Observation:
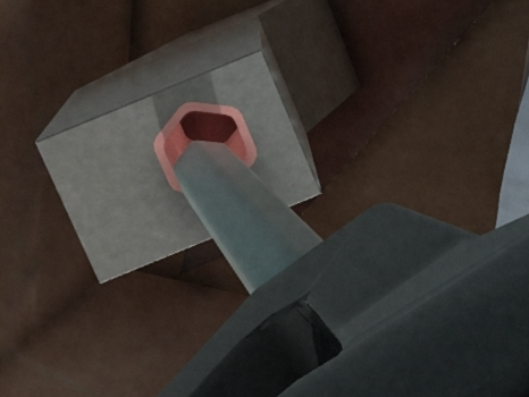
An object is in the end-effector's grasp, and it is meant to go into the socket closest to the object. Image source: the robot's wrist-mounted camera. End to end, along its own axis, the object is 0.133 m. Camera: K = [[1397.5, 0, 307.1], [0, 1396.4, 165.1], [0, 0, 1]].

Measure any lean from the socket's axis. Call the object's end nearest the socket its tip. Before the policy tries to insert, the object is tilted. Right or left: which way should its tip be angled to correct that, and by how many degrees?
Right, 9.1 degrees

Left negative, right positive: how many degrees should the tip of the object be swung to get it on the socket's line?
9.1°

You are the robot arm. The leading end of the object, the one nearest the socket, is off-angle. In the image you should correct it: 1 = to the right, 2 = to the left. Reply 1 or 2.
1

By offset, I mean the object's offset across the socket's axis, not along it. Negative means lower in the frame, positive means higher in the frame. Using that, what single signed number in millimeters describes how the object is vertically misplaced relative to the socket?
-2.6 mm

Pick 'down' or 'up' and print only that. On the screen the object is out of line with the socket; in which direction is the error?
down

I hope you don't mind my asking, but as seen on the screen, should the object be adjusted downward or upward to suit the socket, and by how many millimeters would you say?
Upward, 2.6 mm

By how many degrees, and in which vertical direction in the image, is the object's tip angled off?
2.1° down

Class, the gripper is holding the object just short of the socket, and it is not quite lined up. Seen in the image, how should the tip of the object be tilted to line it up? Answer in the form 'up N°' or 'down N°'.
up 2.1°

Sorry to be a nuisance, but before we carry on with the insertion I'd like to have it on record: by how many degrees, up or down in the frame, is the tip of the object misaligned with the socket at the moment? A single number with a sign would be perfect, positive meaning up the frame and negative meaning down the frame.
-2.1°
